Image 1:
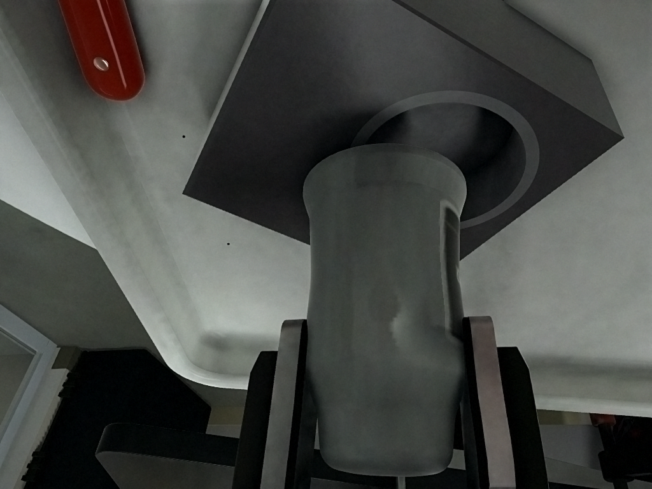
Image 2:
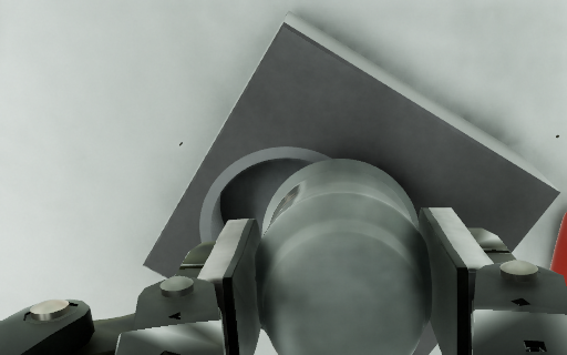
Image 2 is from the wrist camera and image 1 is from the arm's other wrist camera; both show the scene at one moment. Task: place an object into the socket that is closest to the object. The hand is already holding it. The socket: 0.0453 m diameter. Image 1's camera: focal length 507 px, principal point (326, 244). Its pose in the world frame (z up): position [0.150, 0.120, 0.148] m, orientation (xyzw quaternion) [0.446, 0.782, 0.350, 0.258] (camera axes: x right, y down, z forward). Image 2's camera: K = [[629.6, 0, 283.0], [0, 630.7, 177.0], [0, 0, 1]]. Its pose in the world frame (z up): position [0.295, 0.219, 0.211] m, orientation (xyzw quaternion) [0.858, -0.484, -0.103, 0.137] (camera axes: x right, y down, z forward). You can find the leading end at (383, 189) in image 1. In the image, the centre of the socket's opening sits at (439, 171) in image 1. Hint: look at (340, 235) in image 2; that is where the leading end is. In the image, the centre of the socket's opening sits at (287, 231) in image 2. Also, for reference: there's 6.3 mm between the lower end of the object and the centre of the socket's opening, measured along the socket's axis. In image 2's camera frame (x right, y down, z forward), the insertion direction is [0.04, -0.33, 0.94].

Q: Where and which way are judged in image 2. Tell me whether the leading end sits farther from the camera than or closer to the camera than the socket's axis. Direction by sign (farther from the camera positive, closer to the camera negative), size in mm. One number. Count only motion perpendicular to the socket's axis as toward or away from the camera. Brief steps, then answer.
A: Image 2: leading end at (340, 235), socket at (287, 231)
Image 1: leading end at (383, 189), socket at (439, 171)
Let g be the gap along the axis, d the offset away from image 2's camera, and s the offset to the right in image 2
s ≈ 15.3 mm
In image 2 it looks -0.2 mm out along the axis: 0.42 g + 0.91 d - 0.09 s = -0.2
In image 1 it looks 3.6 mm out along the axis: 0.68 g - 0.72 d - 0.12 s = 3.6
Solving: g = 6.3 mm, d = -1.6 mm
=> -1.6
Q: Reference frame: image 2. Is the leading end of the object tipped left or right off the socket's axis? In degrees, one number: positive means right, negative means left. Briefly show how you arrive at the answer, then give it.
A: Leading end at (340, 235)
50 mm back along its center line: (342, 284)
If it were straight, that would be at (349, 336)
The difference has a component of 8.2 px left
At about 4.85 px/mm, that's 8.2 / 4.85 = 1.7 mm
Its tail end leans asin(1.7 / 50) = 2° that way, so its leading end points right
=> 2
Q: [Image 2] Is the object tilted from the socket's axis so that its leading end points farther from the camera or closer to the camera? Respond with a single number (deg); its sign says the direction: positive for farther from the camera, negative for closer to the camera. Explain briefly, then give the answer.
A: If it were straight, the object would be seen about 25° from end-on
It's seen about 11° from end-on
Its tail end leans 25 - 11 = 14° closer to the camera, so its leading end points farther from the camera
=> 14
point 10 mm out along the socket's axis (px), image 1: (441, 197)
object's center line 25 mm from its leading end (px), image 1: (383, 274)
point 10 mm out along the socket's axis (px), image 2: (285, 246)
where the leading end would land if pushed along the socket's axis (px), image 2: (339, 226)
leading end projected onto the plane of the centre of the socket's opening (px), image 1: (383, 174)
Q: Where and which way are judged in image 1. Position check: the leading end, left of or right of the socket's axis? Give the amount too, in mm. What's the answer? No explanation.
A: 15.4 mm left
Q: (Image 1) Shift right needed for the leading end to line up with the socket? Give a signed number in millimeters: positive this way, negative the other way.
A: 15.4
